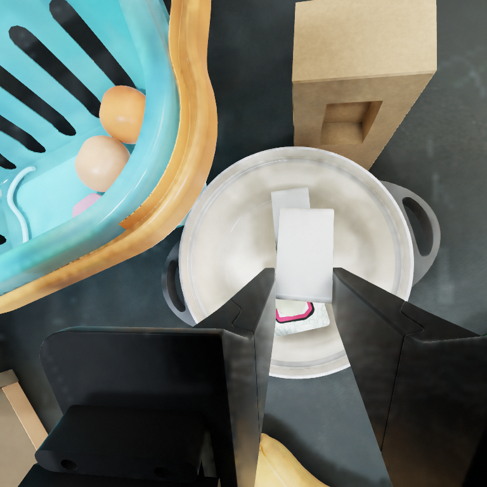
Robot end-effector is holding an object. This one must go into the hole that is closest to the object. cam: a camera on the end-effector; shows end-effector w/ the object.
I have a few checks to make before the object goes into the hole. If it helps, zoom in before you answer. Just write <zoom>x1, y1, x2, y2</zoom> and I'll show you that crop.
<zoom>160, 40, 450, 330</zoom>
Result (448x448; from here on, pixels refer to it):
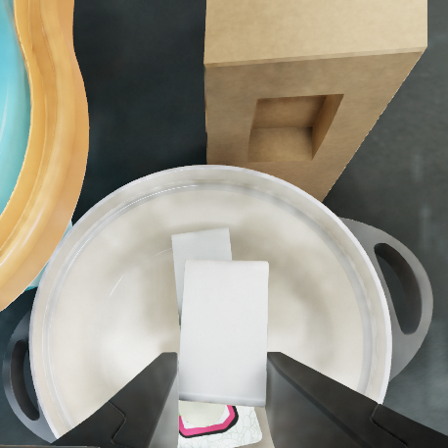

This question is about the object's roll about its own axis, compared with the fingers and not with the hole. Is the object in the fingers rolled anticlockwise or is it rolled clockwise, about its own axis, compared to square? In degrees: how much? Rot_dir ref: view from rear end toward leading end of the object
3 degrees anticlockwise

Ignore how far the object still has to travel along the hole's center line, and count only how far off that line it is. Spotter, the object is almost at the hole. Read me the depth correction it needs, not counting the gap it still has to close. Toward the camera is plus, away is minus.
-6 mm

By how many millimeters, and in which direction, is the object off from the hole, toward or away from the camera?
6 mm toward the camera

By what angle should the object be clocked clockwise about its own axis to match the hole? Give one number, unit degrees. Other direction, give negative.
-2

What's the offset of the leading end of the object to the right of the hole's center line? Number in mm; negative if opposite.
-18

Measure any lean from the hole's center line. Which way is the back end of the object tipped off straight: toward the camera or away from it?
The back end is tipped toward the camera.

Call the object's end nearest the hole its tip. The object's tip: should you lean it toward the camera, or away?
toward

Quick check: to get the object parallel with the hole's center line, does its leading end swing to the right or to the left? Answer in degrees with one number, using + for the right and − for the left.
0
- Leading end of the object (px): (222, 278)
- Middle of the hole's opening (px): (288, 133)
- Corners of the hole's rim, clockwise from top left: (255, 98), (346, 93), (313, 160), (245, 162)
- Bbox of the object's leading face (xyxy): [185, 256, 269, 294]
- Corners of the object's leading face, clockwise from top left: (185, 256), (269, 258), (251, 294), (188, 292)
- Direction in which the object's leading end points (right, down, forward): [0.08, -0.98, 0.19]
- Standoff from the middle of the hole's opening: 47 mm
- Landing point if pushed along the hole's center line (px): (228, 128)
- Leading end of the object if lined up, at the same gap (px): (284, 282)
